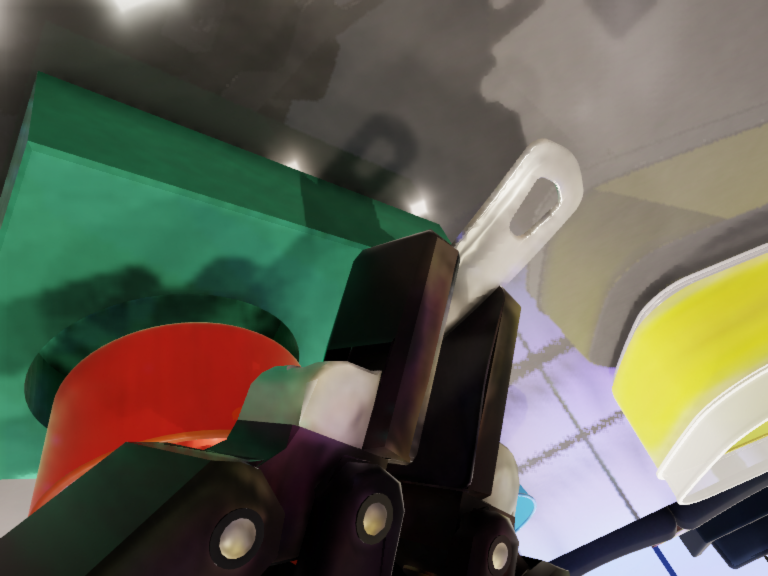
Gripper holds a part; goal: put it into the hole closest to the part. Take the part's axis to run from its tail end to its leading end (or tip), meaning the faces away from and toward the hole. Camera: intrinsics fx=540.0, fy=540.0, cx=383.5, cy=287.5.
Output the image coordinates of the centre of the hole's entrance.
(175, 382)
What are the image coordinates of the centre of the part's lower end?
(189, 399)
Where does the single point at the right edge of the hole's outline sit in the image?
(298, 361)
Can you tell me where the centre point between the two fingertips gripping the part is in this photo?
(441, 275)
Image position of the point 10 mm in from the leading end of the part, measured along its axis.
(191, 431)
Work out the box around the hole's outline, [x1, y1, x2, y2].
[25, 293, 298, 450]
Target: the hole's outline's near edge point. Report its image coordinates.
(163, 294)
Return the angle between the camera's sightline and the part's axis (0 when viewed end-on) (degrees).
52
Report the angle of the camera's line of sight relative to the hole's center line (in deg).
54
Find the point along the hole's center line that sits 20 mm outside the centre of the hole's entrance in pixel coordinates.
(183, 451)
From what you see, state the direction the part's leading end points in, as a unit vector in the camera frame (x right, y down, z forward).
[-0.29, -0.66, 0.70]
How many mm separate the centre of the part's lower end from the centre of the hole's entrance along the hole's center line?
4.0 mm
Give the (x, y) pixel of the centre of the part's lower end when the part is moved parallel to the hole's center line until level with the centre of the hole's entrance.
(187, 386)
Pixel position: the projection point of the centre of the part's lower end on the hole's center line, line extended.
(176, 395)
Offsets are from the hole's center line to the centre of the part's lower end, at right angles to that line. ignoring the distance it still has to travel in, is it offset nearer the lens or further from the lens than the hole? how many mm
further from the lens, 2.9 mm
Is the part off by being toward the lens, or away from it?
Away from the lens, 2.9 mm.
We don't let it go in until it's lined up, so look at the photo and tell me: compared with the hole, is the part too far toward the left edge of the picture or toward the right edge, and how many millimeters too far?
Toward the right edge, 2.9 mm
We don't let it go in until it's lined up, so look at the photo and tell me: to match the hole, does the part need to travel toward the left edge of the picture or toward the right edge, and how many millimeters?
Toward the left edge, 2.9 mm
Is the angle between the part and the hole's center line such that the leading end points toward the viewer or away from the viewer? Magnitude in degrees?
4 deg away
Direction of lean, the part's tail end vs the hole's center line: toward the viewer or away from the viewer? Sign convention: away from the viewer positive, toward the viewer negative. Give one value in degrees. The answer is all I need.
-4
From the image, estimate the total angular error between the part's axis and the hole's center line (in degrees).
5
